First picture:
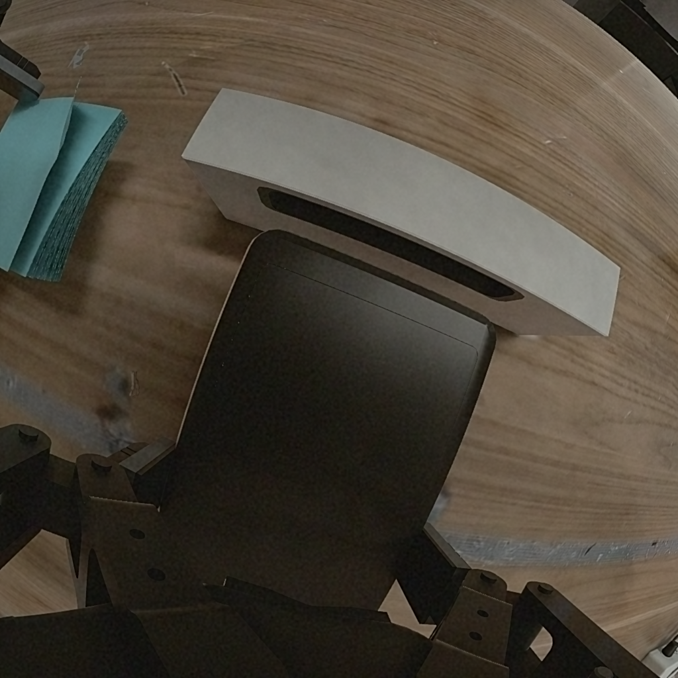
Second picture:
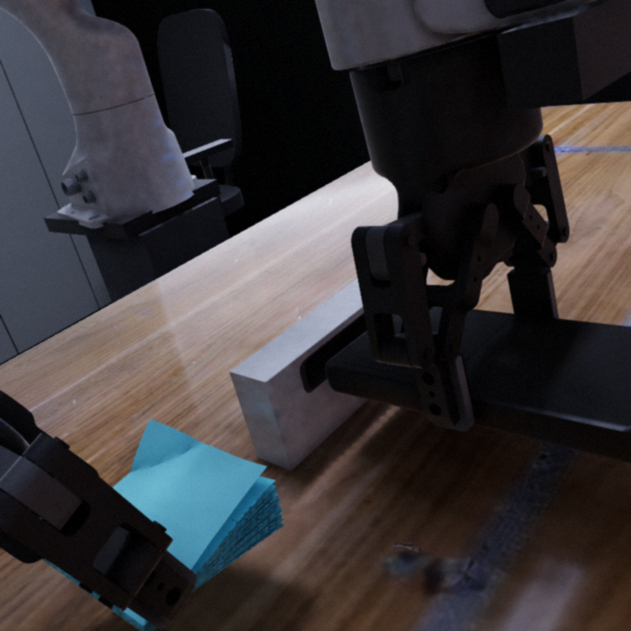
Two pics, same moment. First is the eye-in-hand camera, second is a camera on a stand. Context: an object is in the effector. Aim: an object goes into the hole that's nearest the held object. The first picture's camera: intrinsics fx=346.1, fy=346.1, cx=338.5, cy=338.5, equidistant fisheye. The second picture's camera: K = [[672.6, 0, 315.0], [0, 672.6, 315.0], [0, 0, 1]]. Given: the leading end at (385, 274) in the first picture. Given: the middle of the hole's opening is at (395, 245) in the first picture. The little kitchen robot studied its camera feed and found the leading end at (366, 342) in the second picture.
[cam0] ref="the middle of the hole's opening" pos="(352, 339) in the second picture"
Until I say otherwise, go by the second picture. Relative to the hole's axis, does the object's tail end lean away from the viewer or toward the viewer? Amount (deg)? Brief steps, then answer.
If it were straight, the object would be seen about 54° from end-on
It's seen about 52° from end-on
Its tail end leans 54 - 52 = 2° toward the viewer, so its leading end points away from the viewer
Final answer: 2 degrees toward

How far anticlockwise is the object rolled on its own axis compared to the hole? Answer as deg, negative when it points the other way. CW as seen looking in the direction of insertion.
-1

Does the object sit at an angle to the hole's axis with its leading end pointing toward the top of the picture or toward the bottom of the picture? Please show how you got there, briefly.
Leading end at (366, 342)
50 mm back along its center line: (437, 354)
If it were straight, that would be at (439, 357)
The difference has a component of 2.8 px toward the top of the picture
At about 1.85 px/mm, that's 2.8 / 1.85 = 1.5 mm
Its tail end leans asin(1.5 / 50) = 2° that way, so its leading end points toward the bottom of the picture
Final answer: down

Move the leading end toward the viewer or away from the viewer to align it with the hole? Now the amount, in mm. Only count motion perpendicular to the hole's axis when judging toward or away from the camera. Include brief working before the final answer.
The second picture: leading end at (366, 342), hole at (352, 339)
The first picture: leading end at (385, 274), hole at (395, 245)
Let g be the gap along the axis, d the offset away from the second picture's camera, and s the offset downward in the second picture
s ≈ 0.0 mm
In the second picture it looks 8.2 mm out along the axis: 0.8 g + 0.6 d = 8.2
In the first picture it looks 0.2 mm across the axis (right is positive): 0.7 d - 0.71 s = 0.2
Solving: g = 10.0 mm, d = 0.3 mm
Final answer: 0.3 mm toward

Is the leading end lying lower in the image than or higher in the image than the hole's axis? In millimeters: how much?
0.0 mm
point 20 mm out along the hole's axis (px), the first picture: (374, 303)
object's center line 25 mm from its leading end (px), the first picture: (358, 348)
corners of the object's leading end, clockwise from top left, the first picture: (272, 221), (496, 317), (474, 321), (275, 237)
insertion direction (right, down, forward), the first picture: [0.35, -0.94, 0.01]
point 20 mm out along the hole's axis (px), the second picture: (379, 345)
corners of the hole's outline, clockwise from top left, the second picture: (302, 362), (390, 293), (395, 319), (310, 391)
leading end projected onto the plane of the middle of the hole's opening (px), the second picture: (352, 339)
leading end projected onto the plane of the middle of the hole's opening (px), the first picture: (395, 246)

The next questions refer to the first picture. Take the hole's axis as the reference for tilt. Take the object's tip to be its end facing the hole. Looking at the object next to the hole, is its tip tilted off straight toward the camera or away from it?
Its tip is tilted off away from the camera.

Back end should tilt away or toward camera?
away
